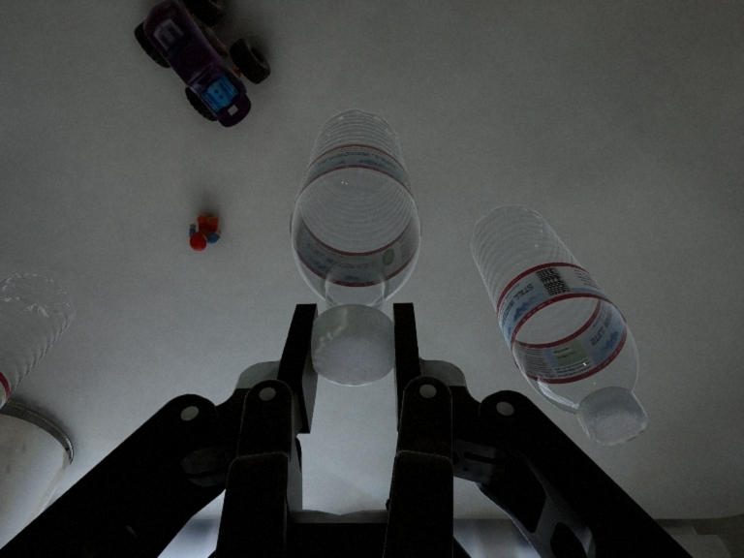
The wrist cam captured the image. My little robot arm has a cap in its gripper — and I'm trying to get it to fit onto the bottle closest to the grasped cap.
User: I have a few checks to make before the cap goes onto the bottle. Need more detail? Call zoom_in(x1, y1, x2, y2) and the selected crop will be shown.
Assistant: zoom_in(250, 230, 400, 380)
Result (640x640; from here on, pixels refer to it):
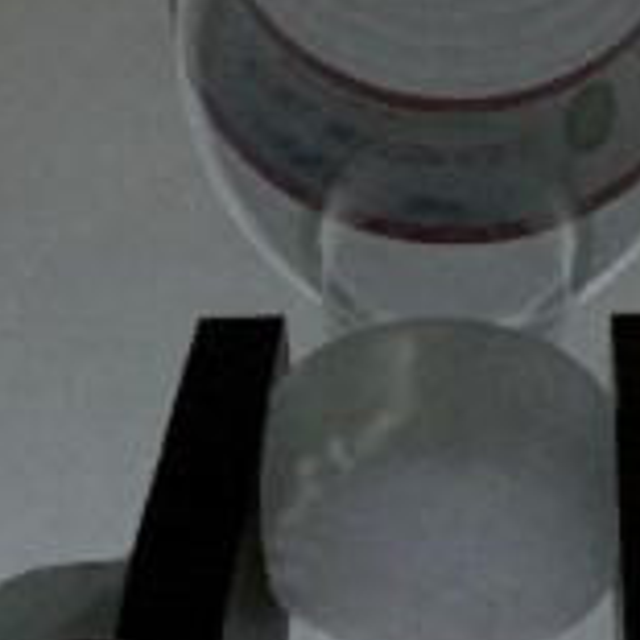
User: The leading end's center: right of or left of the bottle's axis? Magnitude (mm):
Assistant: 0 mm
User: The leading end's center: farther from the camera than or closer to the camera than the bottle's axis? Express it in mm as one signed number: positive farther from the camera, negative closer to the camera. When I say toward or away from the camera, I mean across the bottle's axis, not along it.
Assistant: -3
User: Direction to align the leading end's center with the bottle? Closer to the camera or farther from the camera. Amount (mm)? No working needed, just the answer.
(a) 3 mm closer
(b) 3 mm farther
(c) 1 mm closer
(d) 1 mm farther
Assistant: b
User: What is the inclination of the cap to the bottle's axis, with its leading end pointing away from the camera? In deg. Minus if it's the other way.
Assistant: -7
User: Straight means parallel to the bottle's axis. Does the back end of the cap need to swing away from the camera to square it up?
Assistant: No
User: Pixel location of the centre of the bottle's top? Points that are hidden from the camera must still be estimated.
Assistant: (445, 306)
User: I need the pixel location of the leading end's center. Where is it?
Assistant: (442, 446)
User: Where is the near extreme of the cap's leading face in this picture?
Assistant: (447, 312)
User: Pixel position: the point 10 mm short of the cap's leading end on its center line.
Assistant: (438, 544)
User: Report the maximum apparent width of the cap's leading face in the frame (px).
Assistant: 364
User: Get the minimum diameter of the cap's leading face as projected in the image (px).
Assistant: 252
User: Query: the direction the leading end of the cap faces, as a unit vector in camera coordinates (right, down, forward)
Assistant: [0.00, -0.64, 0.77]
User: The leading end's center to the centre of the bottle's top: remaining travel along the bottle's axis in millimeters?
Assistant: 23 mm
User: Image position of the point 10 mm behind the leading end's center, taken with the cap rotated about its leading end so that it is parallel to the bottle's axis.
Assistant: (439, 532)
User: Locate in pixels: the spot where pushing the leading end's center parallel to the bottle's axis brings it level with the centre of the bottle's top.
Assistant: (448, 282)
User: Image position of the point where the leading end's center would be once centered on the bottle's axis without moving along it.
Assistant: (438, 471)
